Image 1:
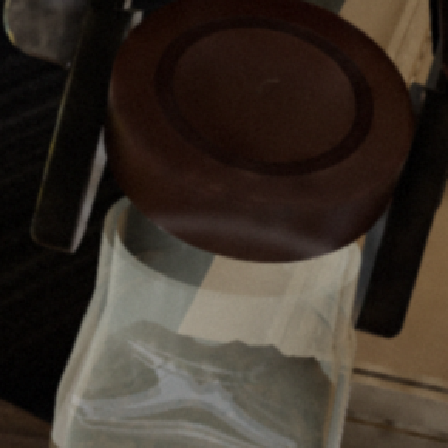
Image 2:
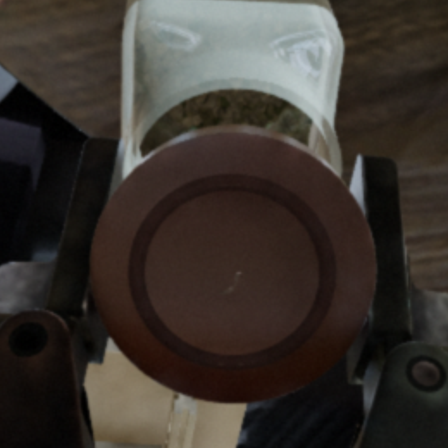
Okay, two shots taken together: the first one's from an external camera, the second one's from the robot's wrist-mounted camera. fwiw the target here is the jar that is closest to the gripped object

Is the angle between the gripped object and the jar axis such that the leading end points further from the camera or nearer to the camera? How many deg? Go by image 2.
further, 23.2 degrees
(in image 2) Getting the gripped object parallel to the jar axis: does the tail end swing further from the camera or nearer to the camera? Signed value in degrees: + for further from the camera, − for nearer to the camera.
23.2
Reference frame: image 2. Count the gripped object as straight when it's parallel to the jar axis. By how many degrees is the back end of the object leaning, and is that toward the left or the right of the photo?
2.2°, toward the left.
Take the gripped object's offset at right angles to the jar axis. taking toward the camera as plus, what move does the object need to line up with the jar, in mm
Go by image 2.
+8 mm
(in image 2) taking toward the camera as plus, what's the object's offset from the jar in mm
-8 mm
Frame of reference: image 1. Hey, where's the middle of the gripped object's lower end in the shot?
(250, 149)
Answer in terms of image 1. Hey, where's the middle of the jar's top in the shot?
(233, 239)
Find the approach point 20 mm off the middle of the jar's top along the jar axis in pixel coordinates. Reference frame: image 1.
(252, 115)
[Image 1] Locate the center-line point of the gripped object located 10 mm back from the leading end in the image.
(262, 103)
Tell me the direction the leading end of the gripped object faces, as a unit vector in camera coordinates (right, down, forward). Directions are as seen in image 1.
[-0.14, 0.69, 0.71]
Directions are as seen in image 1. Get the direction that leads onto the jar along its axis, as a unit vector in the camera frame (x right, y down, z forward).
[-0.12, 0.92, 0.38]
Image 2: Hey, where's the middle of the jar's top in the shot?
(232, 176)
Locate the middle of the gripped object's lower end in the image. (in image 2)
(232, 252)
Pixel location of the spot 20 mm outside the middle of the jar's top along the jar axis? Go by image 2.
(238, 248)
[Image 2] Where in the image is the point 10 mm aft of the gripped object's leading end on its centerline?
(231, 270)
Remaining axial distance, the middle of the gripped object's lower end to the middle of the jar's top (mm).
11 mm
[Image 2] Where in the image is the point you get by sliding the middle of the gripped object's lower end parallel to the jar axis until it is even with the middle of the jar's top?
(229, 213)
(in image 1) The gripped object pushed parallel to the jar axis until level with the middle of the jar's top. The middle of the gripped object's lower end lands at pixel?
(239, 216)
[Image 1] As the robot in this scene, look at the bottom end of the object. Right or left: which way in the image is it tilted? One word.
left
